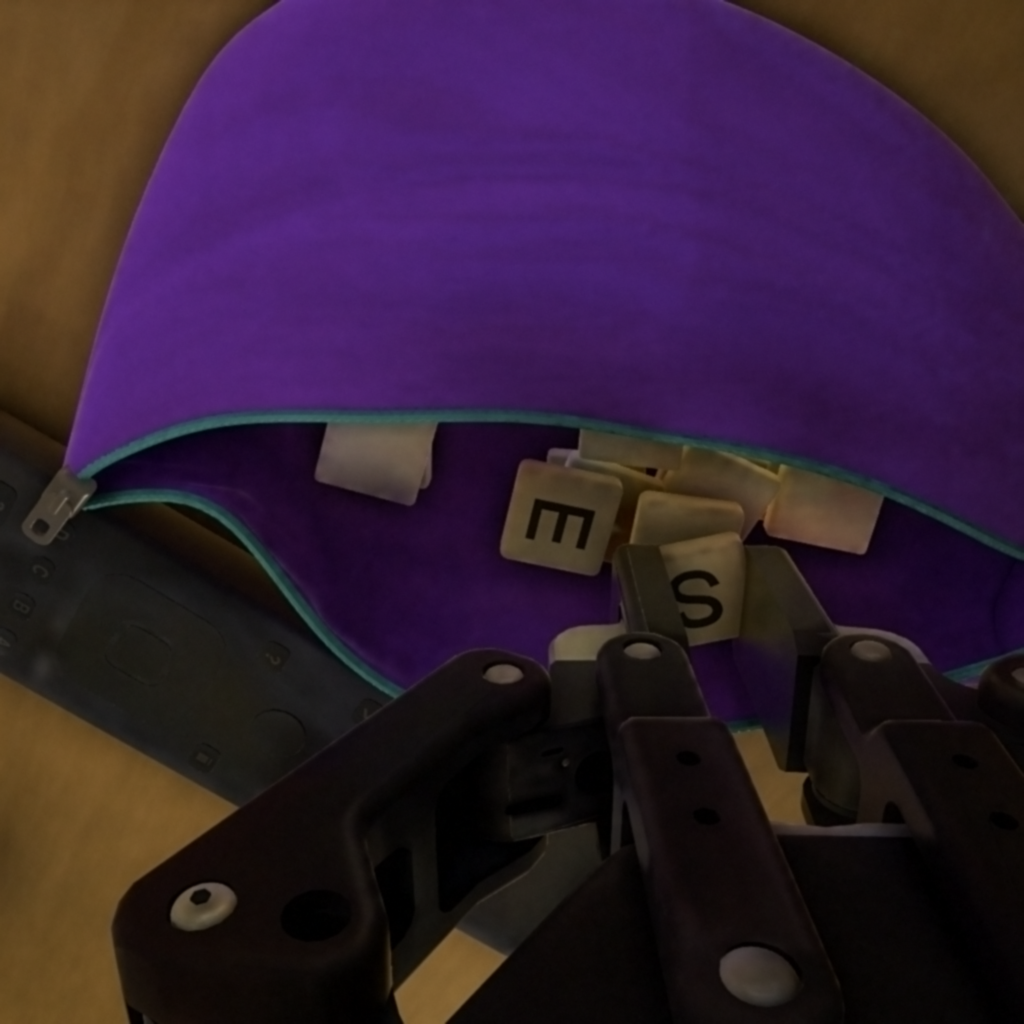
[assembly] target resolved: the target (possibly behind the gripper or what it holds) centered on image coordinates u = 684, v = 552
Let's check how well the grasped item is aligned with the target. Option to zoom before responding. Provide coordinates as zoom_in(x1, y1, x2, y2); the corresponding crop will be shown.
zoom_in(600, 450, 830, 680)
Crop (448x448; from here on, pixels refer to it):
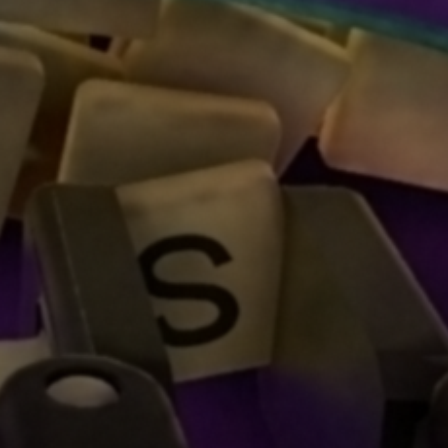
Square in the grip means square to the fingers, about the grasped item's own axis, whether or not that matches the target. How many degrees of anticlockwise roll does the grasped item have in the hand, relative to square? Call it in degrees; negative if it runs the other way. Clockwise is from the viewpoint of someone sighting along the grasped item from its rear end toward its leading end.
14.1
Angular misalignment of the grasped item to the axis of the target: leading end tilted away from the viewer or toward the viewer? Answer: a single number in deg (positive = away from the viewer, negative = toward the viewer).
1.2
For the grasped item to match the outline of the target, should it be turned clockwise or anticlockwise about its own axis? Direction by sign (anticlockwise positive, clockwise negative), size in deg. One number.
-21.0
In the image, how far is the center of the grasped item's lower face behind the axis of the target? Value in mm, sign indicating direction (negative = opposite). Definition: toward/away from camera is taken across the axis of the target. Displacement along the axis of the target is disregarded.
3.2
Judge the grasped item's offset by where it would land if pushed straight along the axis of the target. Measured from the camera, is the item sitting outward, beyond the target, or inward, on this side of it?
Outward
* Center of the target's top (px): (163, 200)
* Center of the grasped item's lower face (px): (179, 266)
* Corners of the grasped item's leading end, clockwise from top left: (57, 196), (268, 152), (297, 334), (95, 373)
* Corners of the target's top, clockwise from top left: (82, 95), (287, 122), (241, 300), (44, 274)
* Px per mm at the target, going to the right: 10.9
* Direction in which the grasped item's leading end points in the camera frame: [0.01, -0.40, 0.91]
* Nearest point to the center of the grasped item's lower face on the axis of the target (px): (173, 235)
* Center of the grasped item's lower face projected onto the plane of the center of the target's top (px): (169, 230)
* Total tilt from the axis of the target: 1.6°
